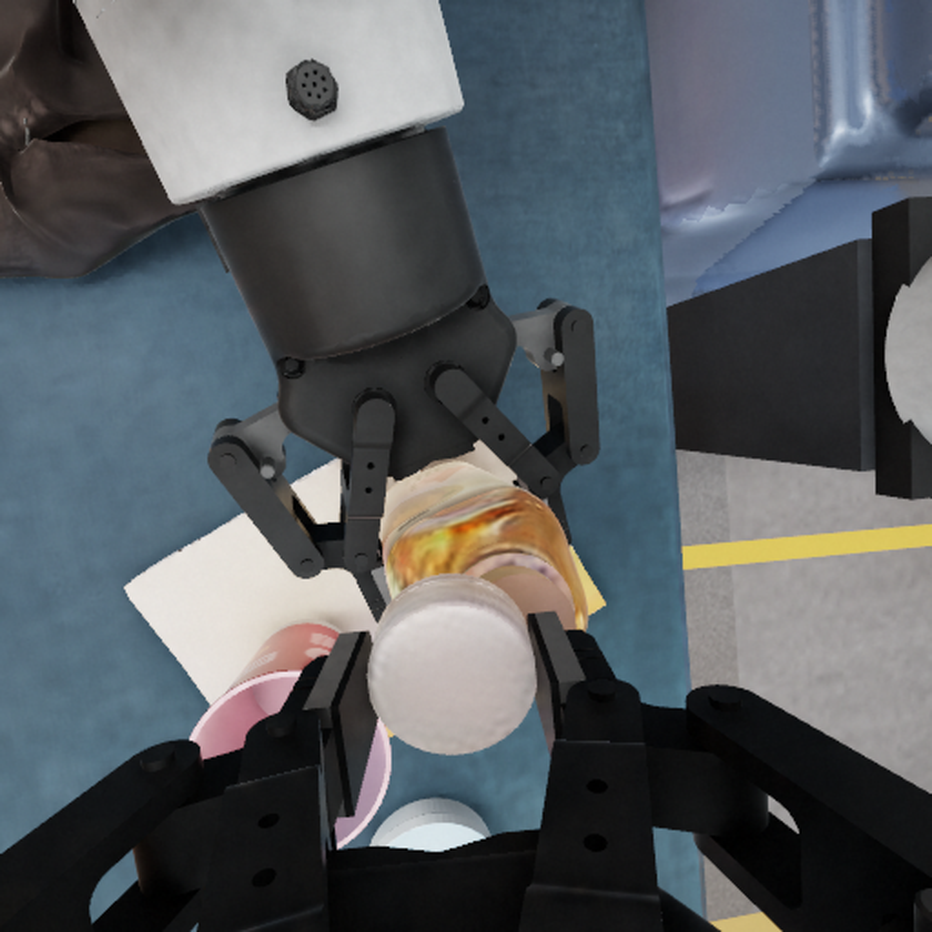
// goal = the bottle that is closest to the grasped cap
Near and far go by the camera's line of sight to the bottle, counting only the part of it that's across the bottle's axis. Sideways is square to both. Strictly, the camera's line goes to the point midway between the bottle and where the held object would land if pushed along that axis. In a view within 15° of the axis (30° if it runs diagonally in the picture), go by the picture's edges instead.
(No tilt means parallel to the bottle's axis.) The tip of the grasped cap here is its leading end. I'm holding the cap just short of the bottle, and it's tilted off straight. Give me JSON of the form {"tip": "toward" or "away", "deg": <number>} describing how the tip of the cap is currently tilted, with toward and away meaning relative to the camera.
{"tip": "toward", "deg": 4}

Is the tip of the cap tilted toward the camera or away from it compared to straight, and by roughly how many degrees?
Toward the camera, 4°

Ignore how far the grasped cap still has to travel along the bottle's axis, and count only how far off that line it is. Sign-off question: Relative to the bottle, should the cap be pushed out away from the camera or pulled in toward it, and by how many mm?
Out away from the camera, 8.7 mm

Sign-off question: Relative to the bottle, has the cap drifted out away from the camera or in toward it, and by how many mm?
In toward the camera, 8.7 mm

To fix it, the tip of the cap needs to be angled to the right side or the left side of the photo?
It needs to be angled to the left side.

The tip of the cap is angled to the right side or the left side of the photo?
It is angled to the right side.

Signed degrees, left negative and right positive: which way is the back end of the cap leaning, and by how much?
-10°

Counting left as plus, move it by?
-16.6 mm

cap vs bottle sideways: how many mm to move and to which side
16.6 mm, right

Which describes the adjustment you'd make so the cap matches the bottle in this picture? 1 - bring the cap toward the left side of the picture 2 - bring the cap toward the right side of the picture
2
